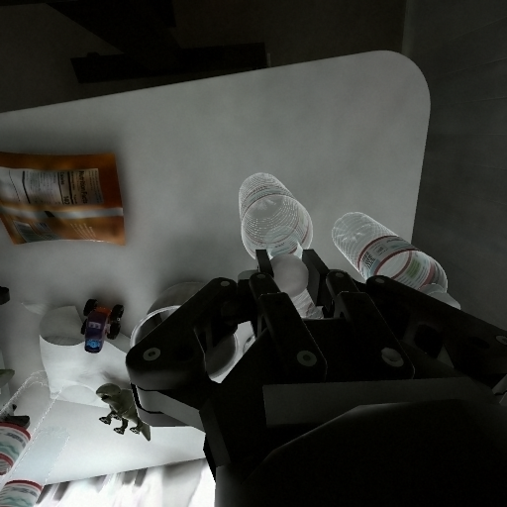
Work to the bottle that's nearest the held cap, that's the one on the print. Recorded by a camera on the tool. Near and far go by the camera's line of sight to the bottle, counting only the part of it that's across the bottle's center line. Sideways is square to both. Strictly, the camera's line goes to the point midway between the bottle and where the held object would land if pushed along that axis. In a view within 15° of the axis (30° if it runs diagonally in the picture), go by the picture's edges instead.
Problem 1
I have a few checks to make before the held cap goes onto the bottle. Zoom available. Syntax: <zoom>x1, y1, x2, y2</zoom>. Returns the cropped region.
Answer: <zoom>220, 220, 330, 330</zoom>
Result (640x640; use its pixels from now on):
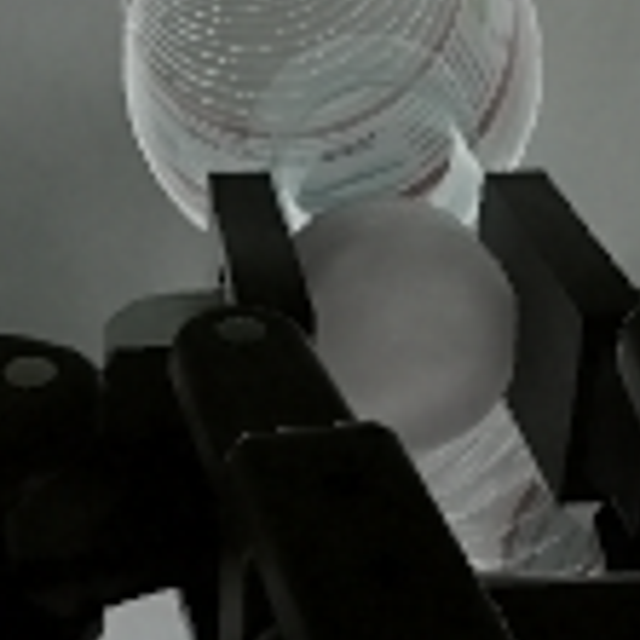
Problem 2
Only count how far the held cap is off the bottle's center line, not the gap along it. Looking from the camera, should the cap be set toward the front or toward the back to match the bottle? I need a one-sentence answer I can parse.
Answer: It should be set toward the front.
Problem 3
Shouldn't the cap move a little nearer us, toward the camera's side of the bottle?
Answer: Yes
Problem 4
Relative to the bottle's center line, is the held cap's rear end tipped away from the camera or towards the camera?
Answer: Towards
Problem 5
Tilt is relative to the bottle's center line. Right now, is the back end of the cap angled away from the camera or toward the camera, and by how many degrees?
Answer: Toward the camera, 11 degrees
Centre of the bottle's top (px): (374, 173)
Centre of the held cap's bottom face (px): (380, 312)
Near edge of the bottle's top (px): (337, 79)
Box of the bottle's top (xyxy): [267, 72, 481, 267]
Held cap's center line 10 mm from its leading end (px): (398, 342)
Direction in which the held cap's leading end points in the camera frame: [-0.07, -0.24, 0.97]
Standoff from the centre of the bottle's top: 26.6 mm
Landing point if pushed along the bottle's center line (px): (341, 206)
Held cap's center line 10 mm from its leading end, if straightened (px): (397, 360)
